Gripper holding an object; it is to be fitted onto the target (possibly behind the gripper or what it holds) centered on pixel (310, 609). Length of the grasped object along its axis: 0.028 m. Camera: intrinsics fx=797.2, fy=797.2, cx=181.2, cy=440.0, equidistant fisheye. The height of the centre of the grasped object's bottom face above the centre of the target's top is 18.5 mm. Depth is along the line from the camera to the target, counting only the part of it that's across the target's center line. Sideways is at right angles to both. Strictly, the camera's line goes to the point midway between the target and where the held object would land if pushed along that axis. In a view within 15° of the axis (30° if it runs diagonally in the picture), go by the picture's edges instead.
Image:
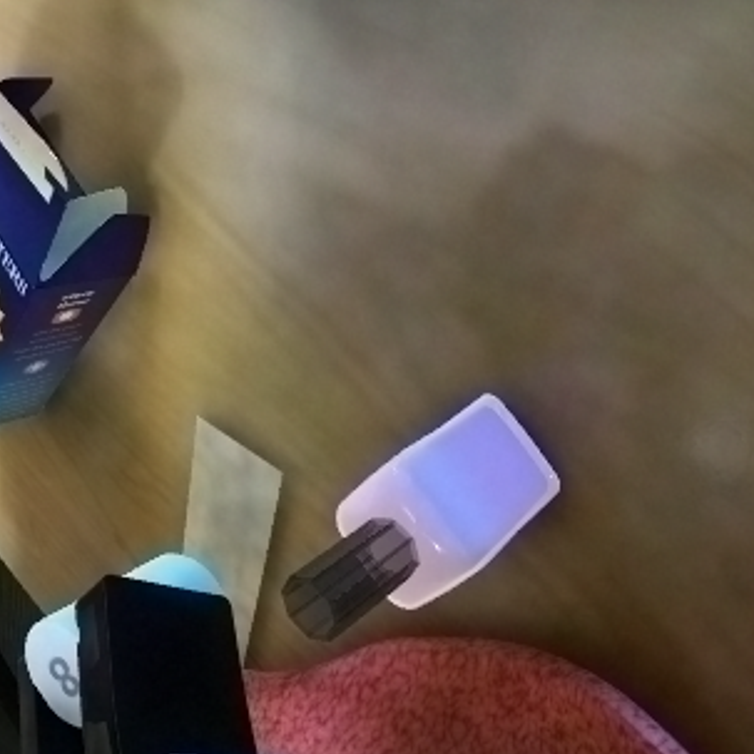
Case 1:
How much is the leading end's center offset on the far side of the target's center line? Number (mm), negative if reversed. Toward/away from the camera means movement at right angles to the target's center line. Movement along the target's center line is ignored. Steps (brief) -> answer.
Leading end at (184, 604), target at (310, 609)
Gap along the axis ≈ 18.5 mm
Pushed straight on, it lands at (262, 554)
Its miss has a component of 7.5 px further from the camera
Scale that way ≈ 3.39 px/mm
Offset = 7.5 / 3.39 = 2.2 mm
=> 2.2
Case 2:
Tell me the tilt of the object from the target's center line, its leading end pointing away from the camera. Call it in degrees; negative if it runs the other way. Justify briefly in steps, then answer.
If it were straight, the object would be seen about 61° from end-on
It's seen about 46° from end-on
Its back end leans 61 - 46 = 15° nearer to the camera, so its leading end points further from the camera
=> 15
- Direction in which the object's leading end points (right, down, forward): [0.61, -0.23, 0.76]
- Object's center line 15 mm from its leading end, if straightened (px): (112, 649)
